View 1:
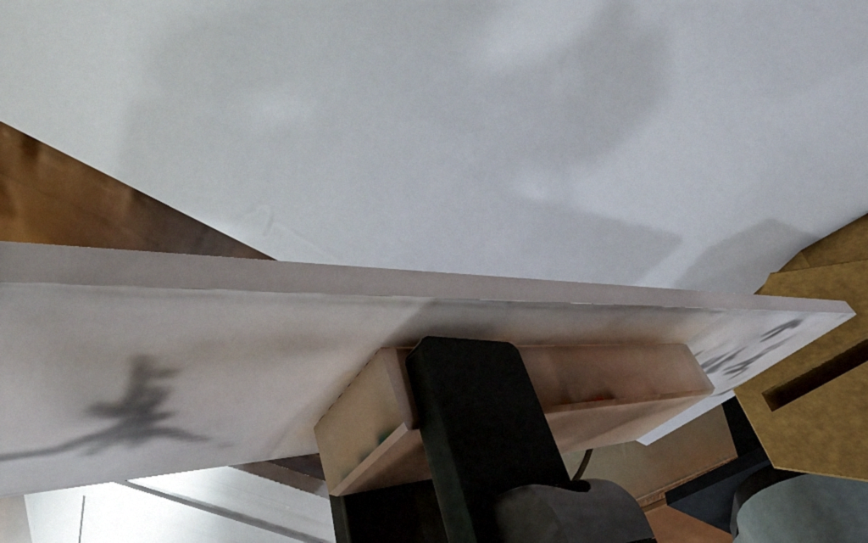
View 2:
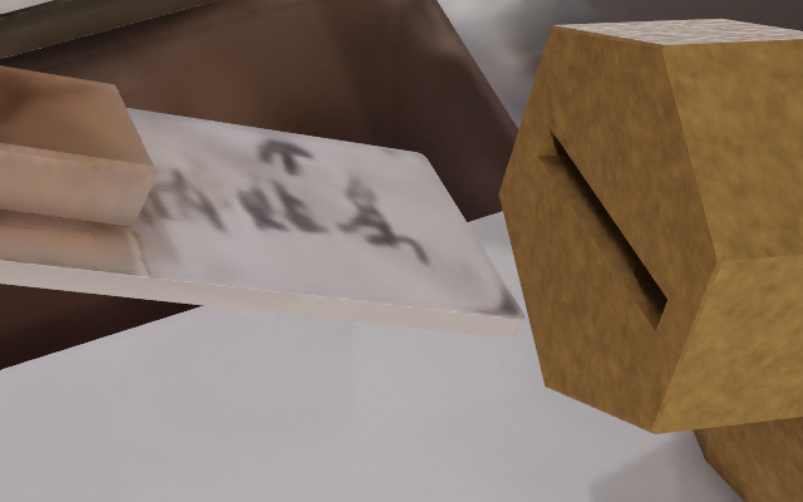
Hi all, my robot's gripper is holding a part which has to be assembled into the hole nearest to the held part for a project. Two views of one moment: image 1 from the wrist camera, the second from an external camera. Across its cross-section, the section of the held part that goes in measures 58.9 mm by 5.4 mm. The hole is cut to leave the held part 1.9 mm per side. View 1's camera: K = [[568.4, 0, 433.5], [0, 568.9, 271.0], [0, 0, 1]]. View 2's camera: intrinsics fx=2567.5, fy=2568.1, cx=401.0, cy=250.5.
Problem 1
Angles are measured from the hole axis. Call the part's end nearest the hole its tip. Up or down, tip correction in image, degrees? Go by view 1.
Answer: Down 8°
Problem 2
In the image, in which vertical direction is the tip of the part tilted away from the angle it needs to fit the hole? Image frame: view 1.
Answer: Up
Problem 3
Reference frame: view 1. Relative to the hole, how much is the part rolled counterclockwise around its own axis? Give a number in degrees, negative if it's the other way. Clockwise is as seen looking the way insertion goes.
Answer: 1
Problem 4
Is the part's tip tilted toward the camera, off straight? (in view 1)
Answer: No.
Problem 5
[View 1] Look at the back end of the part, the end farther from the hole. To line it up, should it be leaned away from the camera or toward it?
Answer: Away
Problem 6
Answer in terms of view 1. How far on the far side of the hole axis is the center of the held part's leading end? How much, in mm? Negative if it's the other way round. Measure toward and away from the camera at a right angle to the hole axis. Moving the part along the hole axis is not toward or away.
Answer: 1.9
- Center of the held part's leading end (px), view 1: [779, 352]
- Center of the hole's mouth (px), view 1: [832, 365]
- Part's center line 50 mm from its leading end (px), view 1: [712, 355]
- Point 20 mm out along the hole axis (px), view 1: [804, 358]
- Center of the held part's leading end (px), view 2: [470, 243]
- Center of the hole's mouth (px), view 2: [599, 224]
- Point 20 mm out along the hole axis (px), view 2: [521, 230]
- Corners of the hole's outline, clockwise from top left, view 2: [547, 124], [667, 299], [655, 331], [537, 156]
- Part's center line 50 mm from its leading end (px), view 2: [273, 216]
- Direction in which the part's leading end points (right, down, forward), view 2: [0.83, 0.11, 0.54]
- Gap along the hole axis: 33.2 mm
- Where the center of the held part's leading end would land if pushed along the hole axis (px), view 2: [601, 233]
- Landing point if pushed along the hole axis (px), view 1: [827, 365]
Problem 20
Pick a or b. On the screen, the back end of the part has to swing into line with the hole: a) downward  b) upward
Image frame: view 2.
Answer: a
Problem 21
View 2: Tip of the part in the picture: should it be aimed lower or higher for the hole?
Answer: higher
